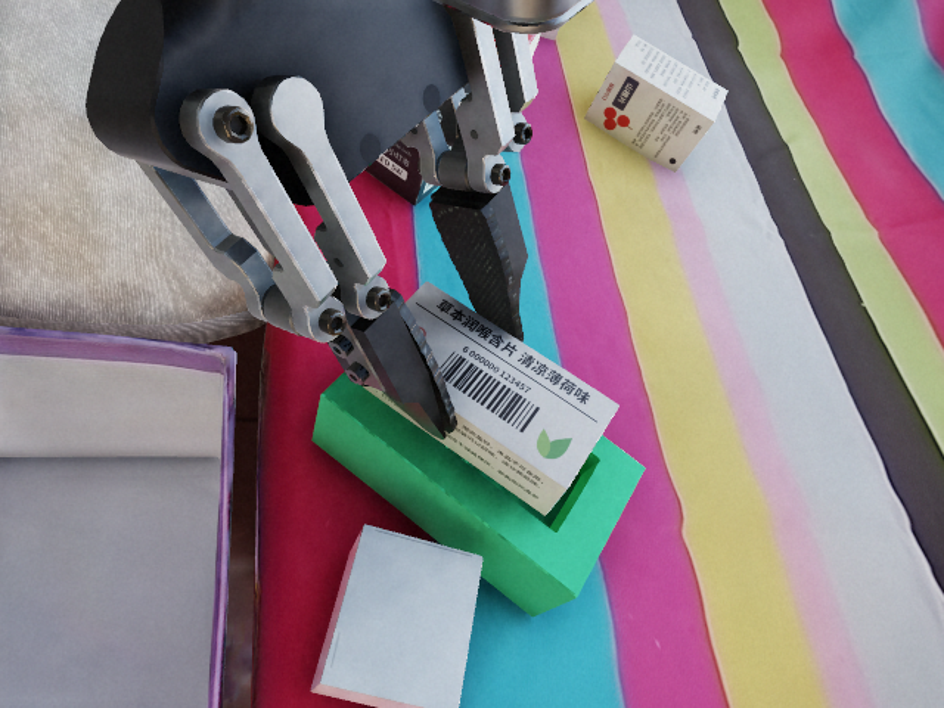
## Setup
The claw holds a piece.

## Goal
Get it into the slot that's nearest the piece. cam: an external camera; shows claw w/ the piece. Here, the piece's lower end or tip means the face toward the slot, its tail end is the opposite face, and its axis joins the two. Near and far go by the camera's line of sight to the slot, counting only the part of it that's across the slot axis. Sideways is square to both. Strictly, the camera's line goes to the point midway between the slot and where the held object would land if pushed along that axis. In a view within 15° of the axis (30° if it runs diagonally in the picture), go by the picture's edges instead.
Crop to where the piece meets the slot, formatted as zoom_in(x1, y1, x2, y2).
zoom_in(240, 220, 680, 660)
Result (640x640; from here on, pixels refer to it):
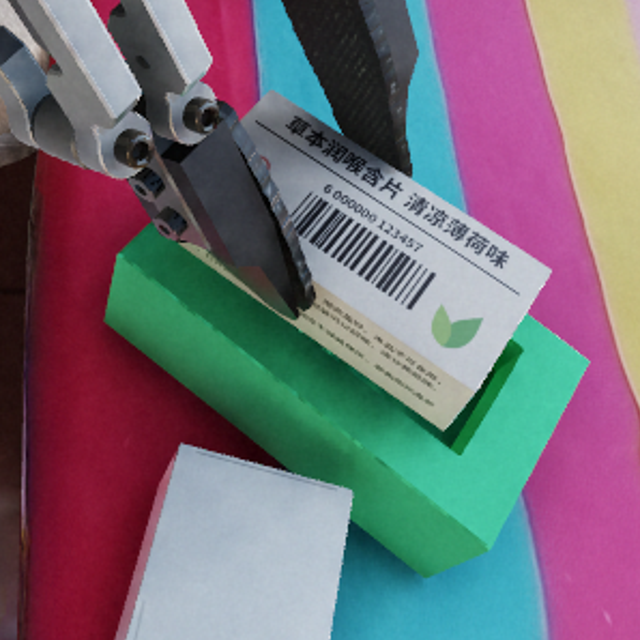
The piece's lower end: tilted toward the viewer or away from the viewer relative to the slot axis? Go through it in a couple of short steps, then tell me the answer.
Lower end at (346, 282)
20 mm back along its center line: (359, 241)
If it were straight, that would be at (374, 242)
The difference has a component of 7.4 px toward the viewer
At about 3.89 px/mm, that's 7.4 / 3.89 = 1.9 mm
Its tail end leans asin(1.9 / 20) = 5° that way, so its lower end points away from the viewer
Final answer: Away
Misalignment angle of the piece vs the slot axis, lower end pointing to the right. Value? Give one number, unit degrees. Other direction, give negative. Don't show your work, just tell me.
7
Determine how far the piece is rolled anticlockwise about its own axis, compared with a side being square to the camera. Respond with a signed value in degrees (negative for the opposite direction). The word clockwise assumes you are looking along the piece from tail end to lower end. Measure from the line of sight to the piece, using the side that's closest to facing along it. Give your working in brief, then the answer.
Across its lower end, its midline runs from (221, 196) to (481, 374)
Square to the camera, that would run from (197, 232) to (498, 332)
So it's rolled about 18° clockwise
Final answer: -18
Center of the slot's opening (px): (368, 303)
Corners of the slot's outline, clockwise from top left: (287, 165), (525, 348), (460, 458), (202, 254)
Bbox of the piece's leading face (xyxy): [176, 151, 515, 433]
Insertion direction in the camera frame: [-0.29, 0.50, 0.82]
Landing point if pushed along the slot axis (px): (338, 293)
